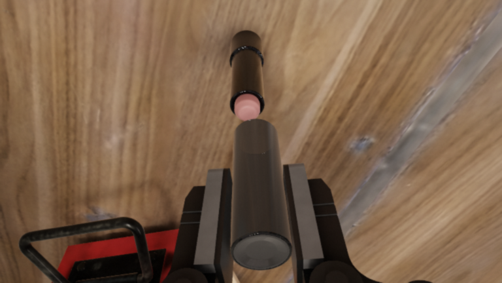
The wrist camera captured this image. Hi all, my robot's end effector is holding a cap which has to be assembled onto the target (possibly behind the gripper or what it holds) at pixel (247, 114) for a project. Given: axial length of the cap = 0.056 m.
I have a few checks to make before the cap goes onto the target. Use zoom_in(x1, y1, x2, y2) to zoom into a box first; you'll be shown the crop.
zoom_in(190, 60, 320, 190)
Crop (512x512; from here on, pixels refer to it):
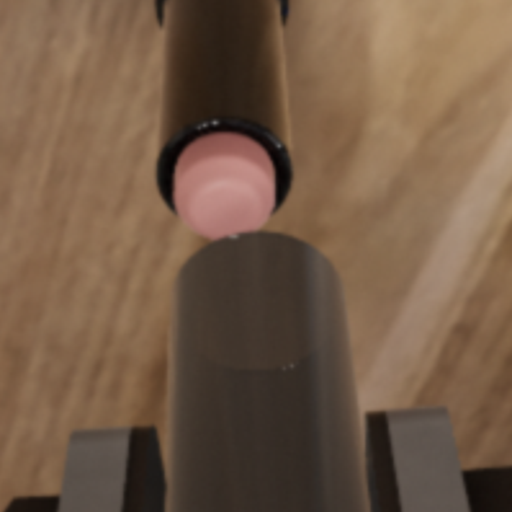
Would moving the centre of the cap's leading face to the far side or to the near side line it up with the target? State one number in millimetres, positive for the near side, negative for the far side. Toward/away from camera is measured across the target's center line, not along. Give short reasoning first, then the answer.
Leading end at (257, 304), target at (225, 213)
Gap along the axis ≈ 13.5 mm
Pushed straight on, it lands at (254, 227)
Its miss has a component of 14.9 px to the far side
Scale that way ≈ 7.18 px/mm
Offset = 14.9 / 7.18 = 2.1 mm
Answer: 2.1
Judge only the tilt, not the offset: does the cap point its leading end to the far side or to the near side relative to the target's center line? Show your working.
If it were straight, the cap would be seen about 40° from end-on
It's seen about 37° from end-on
Its back end leans 40 - 37 = 3° to the near side, so its leading end points to the far side
Answer: Far side
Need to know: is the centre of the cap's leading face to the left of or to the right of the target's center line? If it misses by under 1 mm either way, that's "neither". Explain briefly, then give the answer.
Leading end at (257, 304), target at (225, 213)
Gap along the axis ≈ 13.5 mm
Pushed straight on, it lands at (254, 227)
Its miss has a component of 28.7 px right
Scale that way ≈ 8.87 px/mm
Offset = 28.7 / 8.87 = 3.2 mm
Answer: Right
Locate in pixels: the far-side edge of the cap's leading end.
(258, 372)
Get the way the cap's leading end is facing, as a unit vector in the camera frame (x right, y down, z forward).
[-0.02, -0.60, 0.80]
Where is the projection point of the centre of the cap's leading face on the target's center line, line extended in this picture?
(226, 289)
